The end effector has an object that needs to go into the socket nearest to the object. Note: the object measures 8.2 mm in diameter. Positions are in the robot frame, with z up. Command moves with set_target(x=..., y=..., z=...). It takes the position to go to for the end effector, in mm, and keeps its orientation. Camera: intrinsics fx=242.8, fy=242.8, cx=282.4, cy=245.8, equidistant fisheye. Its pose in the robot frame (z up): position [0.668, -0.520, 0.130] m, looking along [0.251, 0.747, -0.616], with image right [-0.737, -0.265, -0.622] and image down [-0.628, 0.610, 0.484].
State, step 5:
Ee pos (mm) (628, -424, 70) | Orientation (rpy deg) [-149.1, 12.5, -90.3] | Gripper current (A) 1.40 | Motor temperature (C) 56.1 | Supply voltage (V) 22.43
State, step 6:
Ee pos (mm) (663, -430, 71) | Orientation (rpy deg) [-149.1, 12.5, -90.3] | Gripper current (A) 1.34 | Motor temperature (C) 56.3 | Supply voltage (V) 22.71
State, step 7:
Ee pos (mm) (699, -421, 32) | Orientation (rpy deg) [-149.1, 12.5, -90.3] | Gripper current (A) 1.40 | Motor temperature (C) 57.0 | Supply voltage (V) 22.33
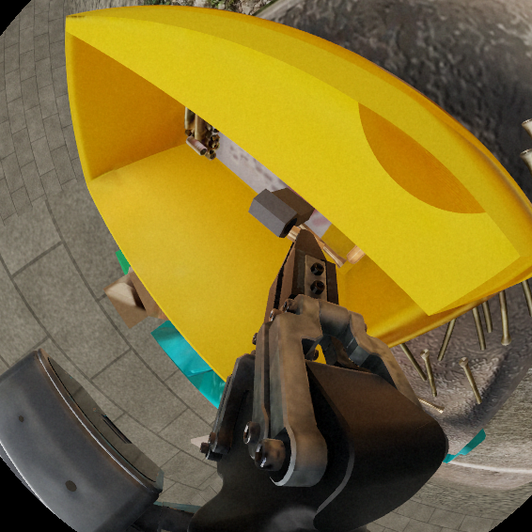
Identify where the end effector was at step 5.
(628, -424, 70)
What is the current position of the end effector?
(699, -421, 32)
